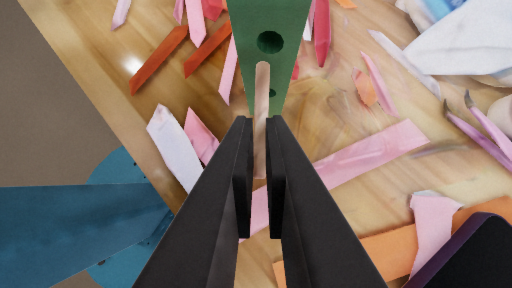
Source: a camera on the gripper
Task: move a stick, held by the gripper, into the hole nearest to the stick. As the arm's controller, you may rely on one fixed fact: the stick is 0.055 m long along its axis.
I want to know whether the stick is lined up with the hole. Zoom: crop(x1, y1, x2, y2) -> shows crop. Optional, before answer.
crop(220, 10, 350, 140)
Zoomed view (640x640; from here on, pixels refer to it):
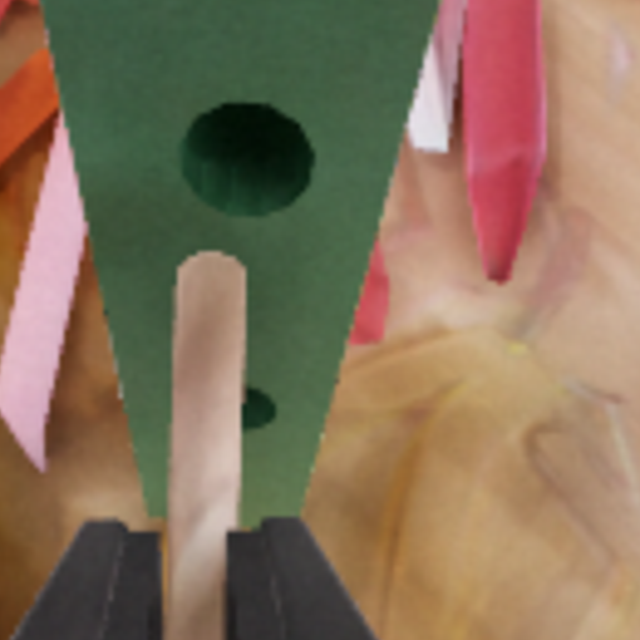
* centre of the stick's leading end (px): (212, 267)
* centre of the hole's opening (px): (245, 164)
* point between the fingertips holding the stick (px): (193, 639)
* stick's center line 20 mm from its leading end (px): (204, 471)
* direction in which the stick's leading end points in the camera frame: [0.04, -1.00, -0.01]
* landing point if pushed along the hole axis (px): (222, 194)
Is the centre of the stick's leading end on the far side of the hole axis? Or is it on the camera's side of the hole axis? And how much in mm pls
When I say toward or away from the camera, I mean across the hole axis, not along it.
4 mm to the far side
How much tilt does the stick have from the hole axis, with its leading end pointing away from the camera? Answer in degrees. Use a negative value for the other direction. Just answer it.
-13
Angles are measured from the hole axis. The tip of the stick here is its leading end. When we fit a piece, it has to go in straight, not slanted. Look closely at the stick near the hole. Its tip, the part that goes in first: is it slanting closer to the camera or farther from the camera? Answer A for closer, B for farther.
A
